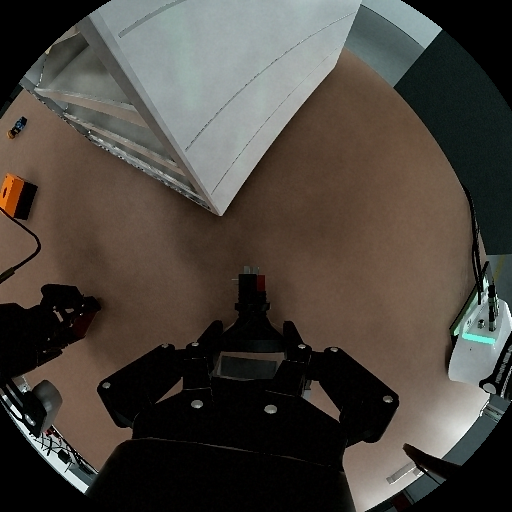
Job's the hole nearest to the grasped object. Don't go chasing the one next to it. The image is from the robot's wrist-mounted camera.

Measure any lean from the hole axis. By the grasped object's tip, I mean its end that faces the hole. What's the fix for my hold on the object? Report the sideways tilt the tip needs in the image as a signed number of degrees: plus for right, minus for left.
-8°

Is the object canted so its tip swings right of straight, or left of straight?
Right

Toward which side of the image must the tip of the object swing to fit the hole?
Left

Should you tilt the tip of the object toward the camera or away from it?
away

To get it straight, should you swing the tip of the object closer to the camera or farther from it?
farther

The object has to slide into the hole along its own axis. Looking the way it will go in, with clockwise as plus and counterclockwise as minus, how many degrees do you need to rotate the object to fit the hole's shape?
-6°

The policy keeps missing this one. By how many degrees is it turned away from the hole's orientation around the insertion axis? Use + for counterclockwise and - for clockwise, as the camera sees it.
-6°

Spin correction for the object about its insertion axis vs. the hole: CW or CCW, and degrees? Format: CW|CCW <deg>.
CCW 6
